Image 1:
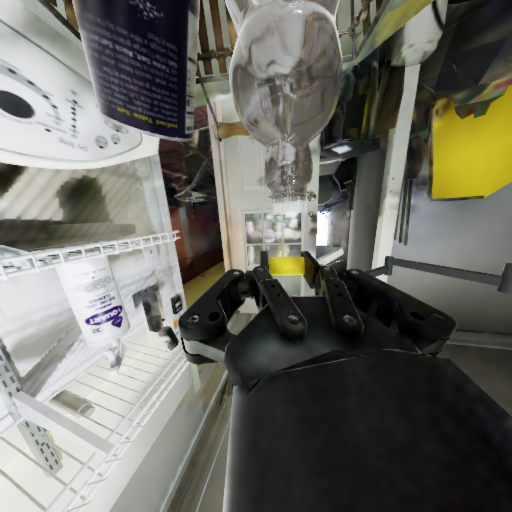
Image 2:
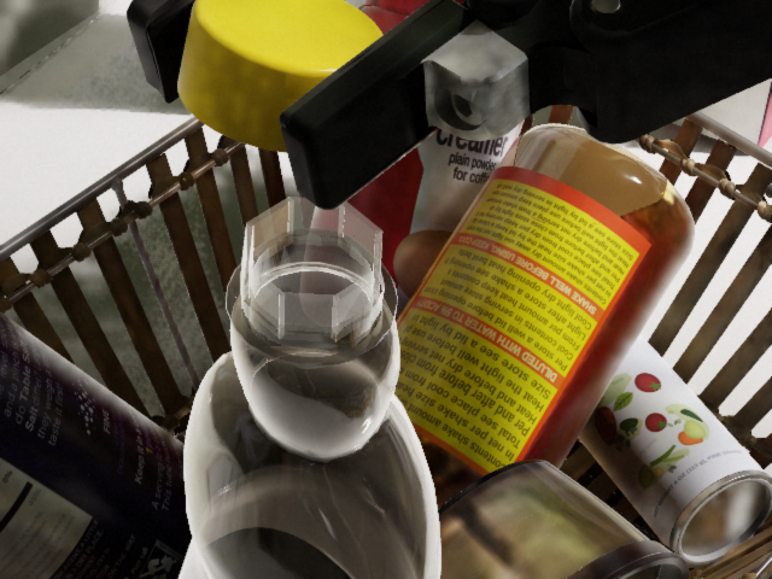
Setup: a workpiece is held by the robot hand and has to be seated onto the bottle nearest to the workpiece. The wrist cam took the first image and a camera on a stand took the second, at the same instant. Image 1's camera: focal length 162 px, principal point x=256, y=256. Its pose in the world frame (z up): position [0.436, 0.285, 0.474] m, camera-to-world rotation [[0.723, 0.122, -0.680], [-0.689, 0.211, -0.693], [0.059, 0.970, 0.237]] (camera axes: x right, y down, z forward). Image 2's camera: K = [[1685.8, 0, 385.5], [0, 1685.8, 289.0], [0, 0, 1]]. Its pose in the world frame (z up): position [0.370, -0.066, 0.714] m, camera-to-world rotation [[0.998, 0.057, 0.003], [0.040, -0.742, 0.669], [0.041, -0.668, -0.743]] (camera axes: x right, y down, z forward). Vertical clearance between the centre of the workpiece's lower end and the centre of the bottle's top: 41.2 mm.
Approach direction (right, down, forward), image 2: [-0.04, 0.67, 0.74]
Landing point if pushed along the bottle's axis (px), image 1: x=285, y=214
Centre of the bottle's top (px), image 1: x=288, y=213
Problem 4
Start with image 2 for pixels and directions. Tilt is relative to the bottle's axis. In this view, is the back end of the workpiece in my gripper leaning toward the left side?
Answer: No
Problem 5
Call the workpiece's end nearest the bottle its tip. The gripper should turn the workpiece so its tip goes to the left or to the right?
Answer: So the tip goes to the right.
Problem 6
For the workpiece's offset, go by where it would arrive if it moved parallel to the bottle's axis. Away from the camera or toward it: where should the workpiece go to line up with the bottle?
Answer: Away from it
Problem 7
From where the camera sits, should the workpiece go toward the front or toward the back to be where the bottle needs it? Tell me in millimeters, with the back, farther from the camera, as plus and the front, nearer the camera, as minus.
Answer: +4.2 mm
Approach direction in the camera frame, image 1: [-0.06, -0.97, -0.24]
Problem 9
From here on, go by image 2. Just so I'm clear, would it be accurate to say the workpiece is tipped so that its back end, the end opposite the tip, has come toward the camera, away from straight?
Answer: No
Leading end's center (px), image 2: x=273, y=103
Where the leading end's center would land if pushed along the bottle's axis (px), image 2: x=275, y=262
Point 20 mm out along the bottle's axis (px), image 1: x=289, y=237
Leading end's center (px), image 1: x=285, y=257
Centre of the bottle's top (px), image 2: x=312, y=246
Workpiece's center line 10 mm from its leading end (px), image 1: x=286, y=268
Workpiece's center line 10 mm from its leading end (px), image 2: x=284, y=53
